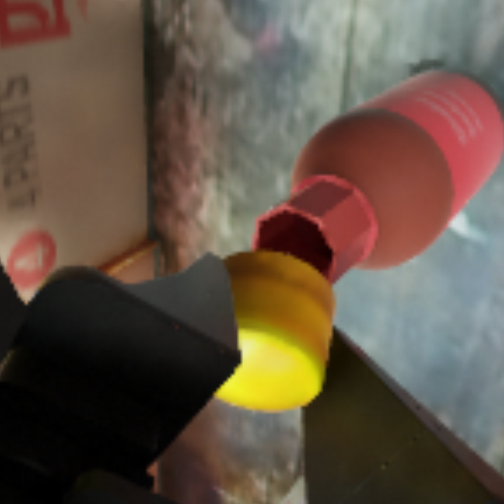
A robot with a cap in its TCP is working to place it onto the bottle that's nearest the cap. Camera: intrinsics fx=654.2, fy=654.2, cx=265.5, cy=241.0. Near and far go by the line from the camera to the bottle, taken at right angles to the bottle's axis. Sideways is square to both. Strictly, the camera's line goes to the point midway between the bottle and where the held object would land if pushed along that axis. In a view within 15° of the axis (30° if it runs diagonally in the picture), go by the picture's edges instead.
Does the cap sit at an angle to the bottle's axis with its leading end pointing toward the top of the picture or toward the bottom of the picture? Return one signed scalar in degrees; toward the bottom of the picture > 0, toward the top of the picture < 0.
-26
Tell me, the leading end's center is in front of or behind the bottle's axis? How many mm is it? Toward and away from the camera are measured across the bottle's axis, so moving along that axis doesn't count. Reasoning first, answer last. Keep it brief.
Leading end at (271, 290), bottle at (293, 252)
Gap along the axis ≈ 17.7 mm
Pushed straight on, it lands at (303, 263)
Its miss has a component of 0.4 px toward the viewer
Scale that way ≈ 2.78 px/mm
Offset = 0.4 / 2.78 = 0.1 mm
Answer: 0.1 mm in front
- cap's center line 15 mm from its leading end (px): (260, 336)
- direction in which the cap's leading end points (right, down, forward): [0.20, -0.70, 0.69]
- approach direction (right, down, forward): [0.51, -0.37, 0.77]
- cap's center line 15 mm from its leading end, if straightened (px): (240, 317)
